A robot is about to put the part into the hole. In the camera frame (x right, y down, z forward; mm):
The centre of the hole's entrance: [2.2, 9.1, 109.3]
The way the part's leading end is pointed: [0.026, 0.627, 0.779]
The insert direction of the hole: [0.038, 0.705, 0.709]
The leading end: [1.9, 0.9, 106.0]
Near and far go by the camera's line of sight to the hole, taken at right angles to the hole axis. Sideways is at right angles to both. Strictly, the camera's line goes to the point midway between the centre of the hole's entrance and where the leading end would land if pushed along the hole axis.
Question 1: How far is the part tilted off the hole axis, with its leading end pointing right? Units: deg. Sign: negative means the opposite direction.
-0.6

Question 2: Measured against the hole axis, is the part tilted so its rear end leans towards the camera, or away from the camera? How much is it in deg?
6.0° towards

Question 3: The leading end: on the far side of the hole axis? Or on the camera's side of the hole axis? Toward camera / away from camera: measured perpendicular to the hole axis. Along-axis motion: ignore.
far side

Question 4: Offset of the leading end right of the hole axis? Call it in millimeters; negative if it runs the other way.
0
